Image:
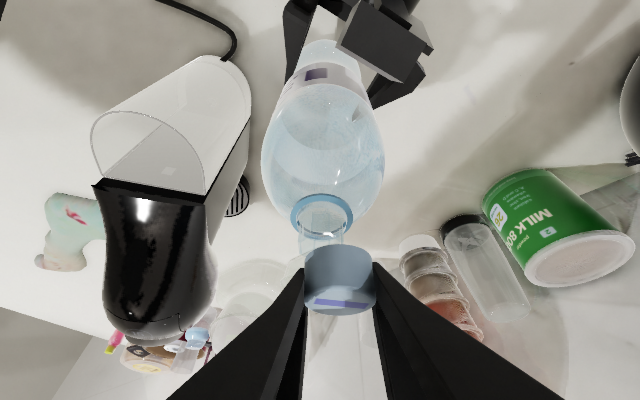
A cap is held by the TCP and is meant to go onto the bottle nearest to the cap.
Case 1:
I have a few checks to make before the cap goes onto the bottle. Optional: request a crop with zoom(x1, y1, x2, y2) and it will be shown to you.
zoom(250, 200, 400, 350)
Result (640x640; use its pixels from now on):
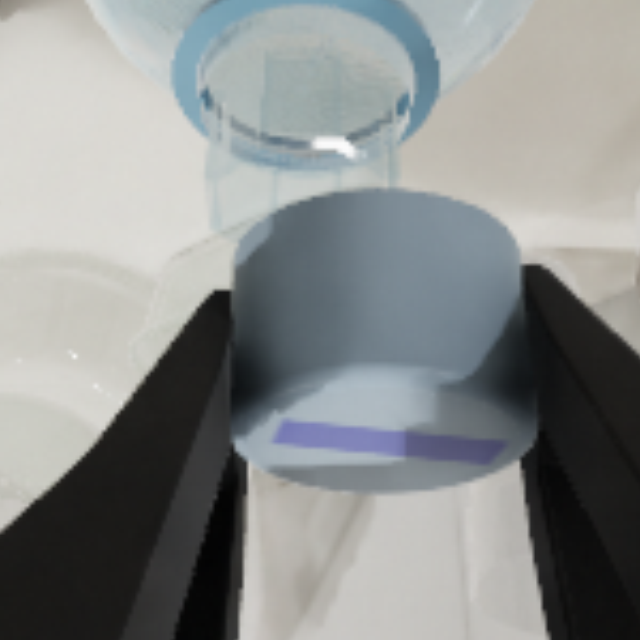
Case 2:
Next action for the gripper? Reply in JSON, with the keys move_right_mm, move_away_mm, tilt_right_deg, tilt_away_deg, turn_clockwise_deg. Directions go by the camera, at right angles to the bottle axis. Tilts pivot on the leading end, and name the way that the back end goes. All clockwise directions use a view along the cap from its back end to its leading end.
{"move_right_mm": -7.5, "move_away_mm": 3.9, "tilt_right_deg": 0, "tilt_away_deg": -6, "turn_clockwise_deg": 0}
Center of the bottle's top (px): (303,205)
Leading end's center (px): (375,268)
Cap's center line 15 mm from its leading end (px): (382,418)
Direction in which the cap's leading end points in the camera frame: [0.01, -0.73, 0.68]
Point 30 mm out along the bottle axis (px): (297,473)
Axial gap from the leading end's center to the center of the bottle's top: 11.1 mm
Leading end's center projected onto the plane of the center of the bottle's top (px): (372,181)
